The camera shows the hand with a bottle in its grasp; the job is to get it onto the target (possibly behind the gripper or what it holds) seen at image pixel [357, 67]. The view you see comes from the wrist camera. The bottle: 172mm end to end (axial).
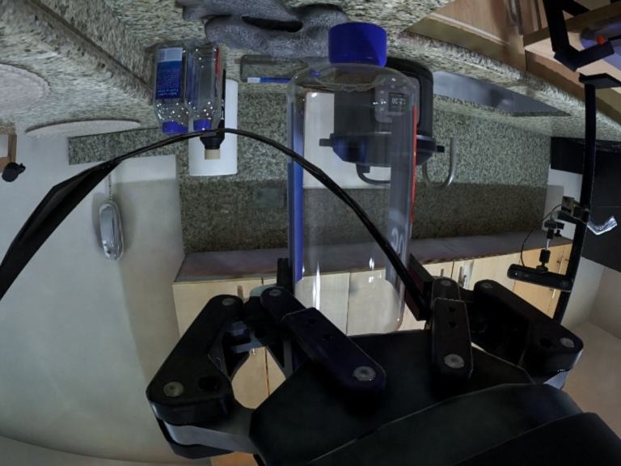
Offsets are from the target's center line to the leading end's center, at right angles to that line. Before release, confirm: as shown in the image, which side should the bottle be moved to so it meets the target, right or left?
Right

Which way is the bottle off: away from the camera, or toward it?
toward

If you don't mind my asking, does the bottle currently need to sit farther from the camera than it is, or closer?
farther

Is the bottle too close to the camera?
Yes.
